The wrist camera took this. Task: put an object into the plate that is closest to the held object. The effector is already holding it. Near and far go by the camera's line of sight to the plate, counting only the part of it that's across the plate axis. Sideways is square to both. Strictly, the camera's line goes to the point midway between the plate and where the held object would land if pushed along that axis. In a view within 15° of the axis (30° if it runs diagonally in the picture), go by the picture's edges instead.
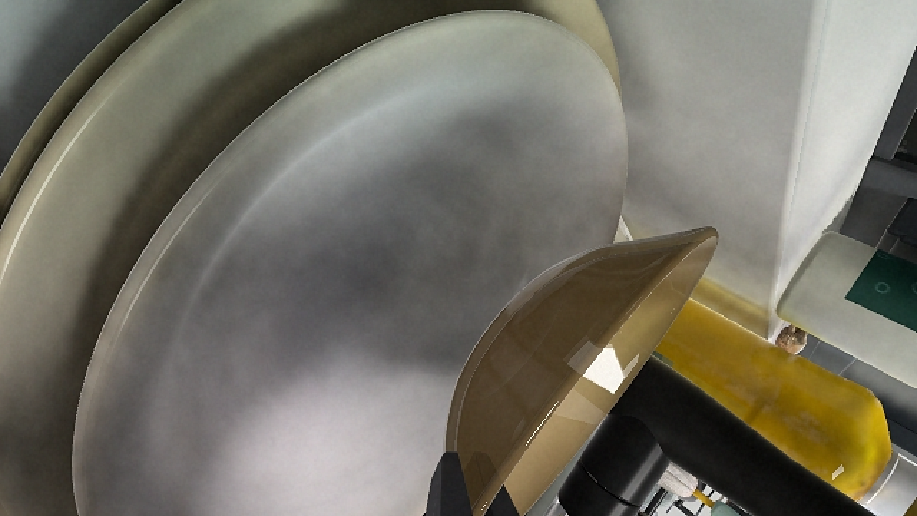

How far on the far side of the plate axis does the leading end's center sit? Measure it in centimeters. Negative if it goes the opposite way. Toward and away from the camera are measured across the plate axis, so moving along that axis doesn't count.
1.43
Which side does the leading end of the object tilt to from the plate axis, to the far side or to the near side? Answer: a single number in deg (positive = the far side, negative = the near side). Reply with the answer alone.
-8
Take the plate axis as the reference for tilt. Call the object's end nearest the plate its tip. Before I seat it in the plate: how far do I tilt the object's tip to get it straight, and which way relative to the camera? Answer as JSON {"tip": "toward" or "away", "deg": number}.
{"tip": "away", "deg": 8}
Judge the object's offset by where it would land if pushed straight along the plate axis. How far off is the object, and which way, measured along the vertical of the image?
15.2 mm toward the top
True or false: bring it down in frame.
True
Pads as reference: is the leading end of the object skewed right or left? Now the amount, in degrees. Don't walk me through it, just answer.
Left, 41°
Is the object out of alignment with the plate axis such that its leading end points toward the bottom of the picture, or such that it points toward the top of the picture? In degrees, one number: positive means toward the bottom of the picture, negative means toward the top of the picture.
-2
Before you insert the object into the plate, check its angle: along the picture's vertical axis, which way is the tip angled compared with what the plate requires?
Up
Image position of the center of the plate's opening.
[444, 346]
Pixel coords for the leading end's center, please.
[511, 336]
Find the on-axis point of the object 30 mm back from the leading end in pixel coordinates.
[588, 398]
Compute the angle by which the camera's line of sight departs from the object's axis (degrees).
74°
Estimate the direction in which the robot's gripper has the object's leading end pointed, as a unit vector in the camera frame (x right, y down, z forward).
[-0.72, -0.54, 0.43]
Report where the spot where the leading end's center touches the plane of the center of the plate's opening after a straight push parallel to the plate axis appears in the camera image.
[490, 321]
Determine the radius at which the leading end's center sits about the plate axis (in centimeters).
2.08 cm
